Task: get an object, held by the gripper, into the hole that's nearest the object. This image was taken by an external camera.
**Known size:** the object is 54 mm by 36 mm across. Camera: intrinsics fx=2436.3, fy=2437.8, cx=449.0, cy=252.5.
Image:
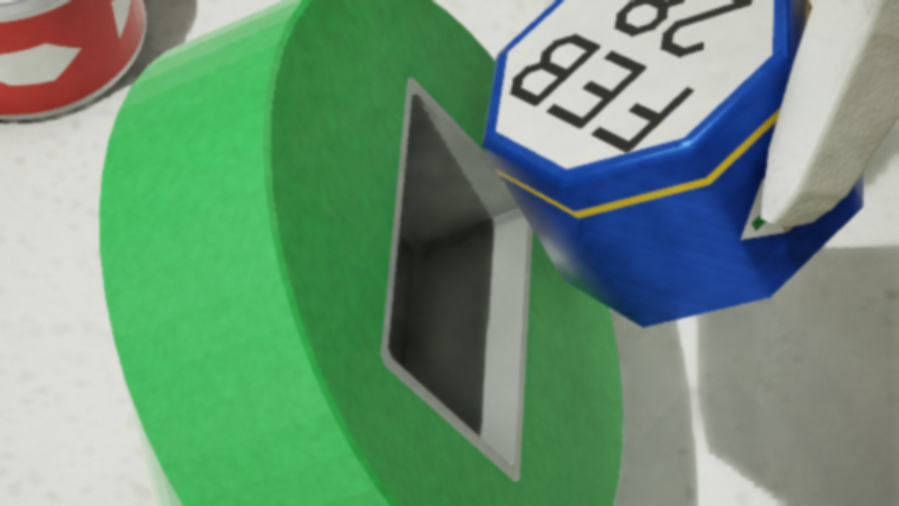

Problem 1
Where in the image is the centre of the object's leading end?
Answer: (530, 169)
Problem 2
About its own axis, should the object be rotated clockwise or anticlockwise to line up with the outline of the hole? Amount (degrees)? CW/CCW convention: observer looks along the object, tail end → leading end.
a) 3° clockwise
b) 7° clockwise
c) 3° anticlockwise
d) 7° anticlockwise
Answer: d
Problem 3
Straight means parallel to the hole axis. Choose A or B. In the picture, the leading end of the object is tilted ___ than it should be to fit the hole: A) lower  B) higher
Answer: B
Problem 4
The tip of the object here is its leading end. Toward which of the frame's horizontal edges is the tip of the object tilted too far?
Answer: Toward the top edge
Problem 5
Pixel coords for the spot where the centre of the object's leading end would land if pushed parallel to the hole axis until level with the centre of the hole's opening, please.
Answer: (480, 188)
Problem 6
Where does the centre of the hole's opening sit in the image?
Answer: (462, 276)
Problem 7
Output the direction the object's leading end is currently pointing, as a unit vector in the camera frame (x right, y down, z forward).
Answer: [-0.89, 0.23, 0.38]
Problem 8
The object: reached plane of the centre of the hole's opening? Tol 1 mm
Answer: No
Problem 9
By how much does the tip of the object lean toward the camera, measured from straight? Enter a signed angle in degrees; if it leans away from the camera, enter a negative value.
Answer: 5°
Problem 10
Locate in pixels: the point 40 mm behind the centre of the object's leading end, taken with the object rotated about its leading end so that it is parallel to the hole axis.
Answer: (736, 93)
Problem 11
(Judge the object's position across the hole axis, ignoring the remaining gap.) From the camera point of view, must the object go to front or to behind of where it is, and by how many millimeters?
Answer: To front, 17.1 mm
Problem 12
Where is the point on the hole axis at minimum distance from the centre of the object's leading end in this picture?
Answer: (514, 258)
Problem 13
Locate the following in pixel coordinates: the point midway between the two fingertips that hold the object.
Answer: (666, 144)
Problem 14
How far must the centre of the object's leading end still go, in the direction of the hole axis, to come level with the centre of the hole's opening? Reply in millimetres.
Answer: 10.3 mm
